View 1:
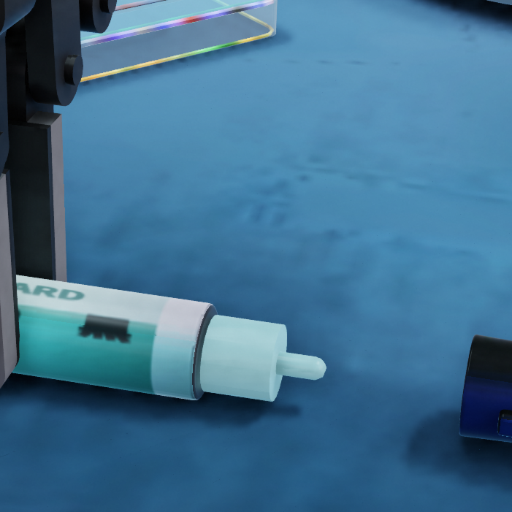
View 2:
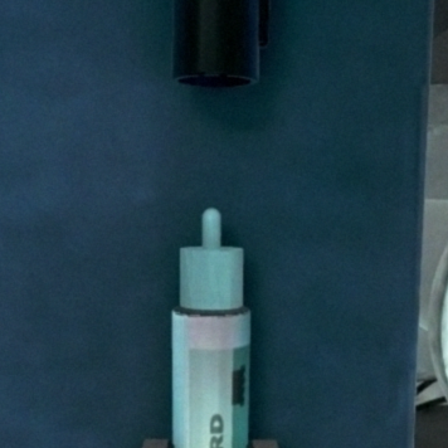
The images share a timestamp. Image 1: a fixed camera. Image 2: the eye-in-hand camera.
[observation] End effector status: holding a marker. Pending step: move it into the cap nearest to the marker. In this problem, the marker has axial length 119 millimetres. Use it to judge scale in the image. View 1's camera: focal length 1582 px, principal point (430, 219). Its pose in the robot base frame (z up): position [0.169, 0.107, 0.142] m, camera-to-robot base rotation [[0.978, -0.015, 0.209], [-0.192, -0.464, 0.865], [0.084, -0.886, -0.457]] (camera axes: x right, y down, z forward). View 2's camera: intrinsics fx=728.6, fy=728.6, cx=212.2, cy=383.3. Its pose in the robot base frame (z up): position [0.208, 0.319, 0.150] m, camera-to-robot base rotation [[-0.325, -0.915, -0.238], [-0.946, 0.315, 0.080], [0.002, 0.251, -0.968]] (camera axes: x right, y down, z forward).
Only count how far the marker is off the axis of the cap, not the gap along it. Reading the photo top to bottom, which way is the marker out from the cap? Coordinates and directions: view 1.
Toward the bottom

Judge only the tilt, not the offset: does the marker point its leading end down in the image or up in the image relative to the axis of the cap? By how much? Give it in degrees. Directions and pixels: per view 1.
0°

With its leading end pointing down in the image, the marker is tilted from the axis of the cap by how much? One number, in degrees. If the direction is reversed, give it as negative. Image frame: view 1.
0

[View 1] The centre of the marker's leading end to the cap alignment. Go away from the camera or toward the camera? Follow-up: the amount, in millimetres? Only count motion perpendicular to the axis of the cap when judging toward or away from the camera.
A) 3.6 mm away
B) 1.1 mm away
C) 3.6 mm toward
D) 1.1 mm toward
D

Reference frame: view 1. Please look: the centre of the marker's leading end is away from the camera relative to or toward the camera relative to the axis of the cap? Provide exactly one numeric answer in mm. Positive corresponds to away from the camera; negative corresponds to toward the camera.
1.1
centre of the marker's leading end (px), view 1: (326, 370)
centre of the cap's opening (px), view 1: (467, 384)
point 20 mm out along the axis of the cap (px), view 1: (343, 366)
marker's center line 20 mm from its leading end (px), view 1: (205, 352)
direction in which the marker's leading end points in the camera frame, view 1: [0.99, 0.14, -0.09]
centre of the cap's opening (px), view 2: (214, 81)
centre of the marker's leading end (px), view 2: (211, 208)
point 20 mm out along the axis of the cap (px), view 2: (213, 192)
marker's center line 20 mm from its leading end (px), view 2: (211, 309)
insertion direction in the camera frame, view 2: [0.01, -0.97, -0.25]
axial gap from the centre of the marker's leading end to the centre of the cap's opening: 22.9 mm
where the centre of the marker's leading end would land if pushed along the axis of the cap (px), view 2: (213, 82)
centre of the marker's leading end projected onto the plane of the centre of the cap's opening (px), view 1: (466, 391)

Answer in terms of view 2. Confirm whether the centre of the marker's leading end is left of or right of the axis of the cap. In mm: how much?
0.4 mm left
